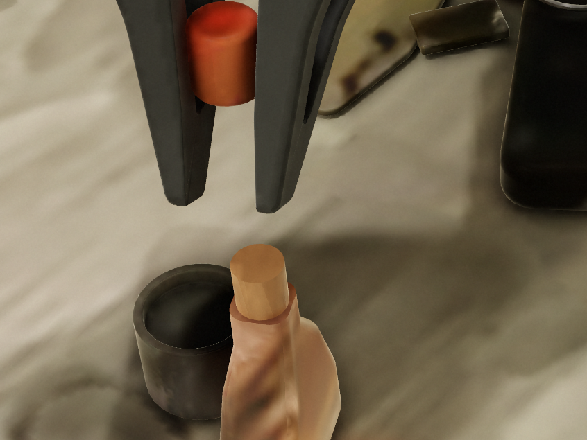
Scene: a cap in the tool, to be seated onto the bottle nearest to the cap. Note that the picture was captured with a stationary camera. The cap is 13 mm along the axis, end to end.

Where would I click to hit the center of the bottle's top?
[257, 263]
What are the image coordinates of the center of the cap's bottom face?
[229, 86]
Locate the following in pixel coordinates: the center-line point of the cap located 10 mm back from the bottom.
[224, 36]
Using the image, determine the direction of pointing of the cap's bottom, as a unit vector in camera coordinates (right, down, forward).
[0.04, 0.76, 0.65]
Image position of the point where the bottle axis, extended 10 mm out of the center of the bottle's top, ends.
[251, 221]
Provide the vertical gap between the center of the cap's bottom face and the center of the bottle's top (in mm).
32.0 mm
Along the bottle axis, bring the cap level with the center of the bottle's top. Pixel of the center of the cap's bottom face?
[249, 225]
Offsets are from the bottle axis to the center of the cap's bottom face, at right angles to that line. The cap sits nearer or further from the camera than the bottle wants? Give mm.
Further, 9.5 mm.
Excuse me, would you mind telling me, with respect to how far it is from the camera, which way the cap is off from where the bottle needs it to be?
Too far from the camera
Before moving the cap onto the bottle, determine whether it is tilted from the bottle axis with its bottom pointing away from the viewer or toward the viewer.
Toward
